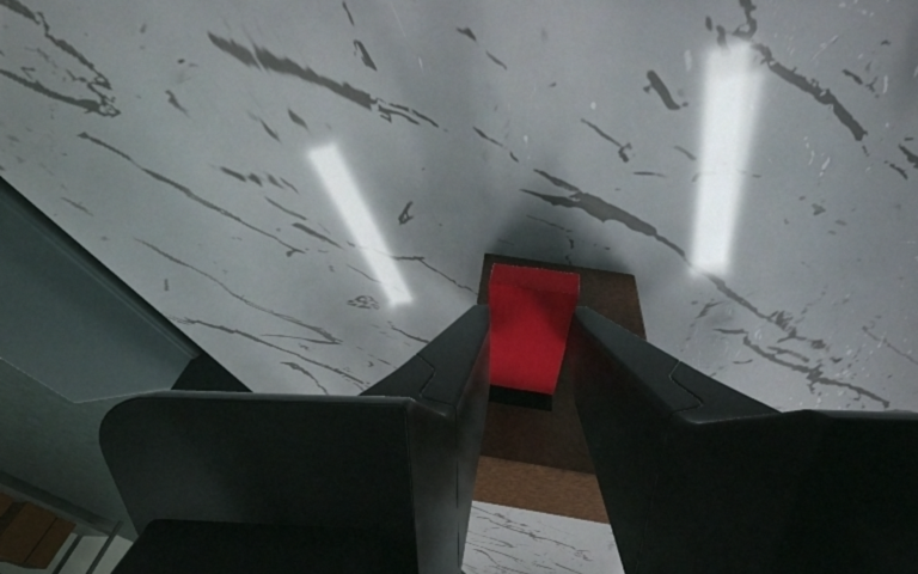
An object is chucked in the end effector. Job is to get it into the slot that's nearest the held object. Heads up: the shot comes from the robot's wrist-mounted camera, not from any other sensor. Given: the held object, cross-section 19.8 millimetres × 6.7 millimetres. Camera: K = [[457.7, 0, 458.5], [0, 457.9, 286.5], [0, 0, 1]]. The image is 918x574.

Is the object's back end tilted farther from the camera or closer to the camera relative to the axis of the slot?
Closer
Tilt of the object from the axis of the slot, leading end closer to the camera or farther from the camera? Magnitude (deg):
Farther, 4°
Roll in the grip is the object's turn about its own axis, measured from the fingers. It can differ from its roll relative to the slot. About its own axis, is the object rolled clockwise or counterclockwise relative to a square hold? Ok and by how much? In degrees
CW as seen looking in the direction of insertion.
Clockwise, 9°
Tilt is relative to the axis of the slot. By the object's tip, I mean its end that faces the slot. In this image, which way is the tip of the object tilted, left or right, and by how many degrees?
Right, 4 degrees
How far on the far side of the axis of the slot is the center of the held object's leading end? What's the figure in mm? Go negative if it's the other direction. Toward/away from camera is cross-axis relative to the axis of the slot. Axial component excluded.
+0.6
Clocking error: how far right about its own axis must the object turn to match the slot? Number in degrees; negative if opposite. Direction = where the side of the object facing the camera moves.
+3
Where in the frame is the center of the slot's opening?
(516, 393)
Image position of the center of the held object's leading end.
(520, 379)
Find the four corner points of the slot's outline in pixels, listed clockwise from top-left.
(483, 376), (552, 387), (552, 411), (480, 400)
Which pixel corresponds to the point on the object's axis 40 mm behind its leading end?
(533, 289)
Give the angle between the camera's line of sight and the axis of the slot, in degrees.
34°
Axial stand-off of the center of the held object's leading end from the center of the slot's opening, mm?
6.5 mm
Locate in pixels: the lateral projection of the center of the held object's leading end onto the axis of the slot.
(520, 381)
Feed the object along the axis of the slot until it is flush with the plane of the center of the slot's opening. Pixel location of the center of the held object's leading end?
(516, 392)
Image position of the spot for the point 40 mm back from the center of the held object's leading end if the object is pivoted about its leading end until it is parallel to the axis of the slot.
(548, 283)
